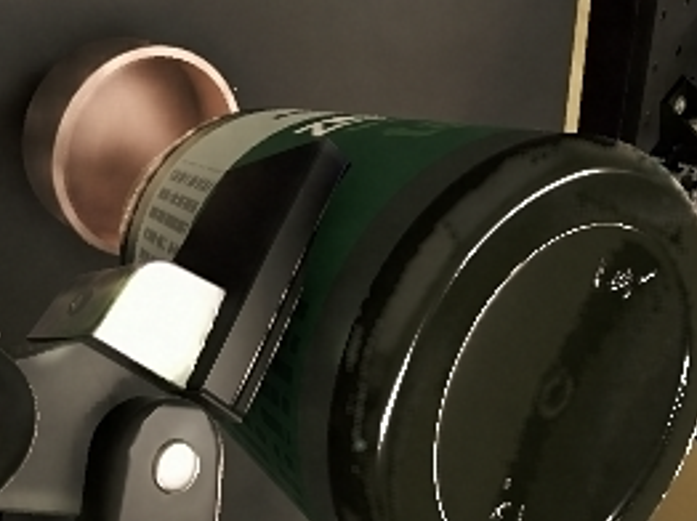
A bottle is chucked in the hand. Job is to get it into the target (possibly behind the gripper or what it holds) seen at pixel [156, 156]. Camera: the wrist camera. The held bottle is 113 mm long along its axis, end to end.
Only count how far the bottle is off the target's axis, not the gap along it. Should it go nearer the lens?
Yes

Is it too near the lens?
No

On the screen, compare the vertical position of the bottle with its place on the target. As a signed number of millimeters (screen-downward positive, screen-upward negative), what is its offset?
+10.1 mm

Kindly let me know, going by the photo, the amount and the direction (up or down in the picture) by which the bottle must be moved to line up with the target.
Up, 10.1 mm

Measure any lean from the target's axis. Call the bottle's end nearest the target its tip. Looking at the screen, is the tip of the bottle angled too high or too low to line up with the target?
Too low

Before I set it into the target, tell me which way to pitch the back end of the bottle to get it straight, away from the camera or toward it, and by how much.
Away from the camera by 16.3°

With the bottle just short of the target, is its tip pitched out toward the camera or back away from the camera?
Back away from the camera
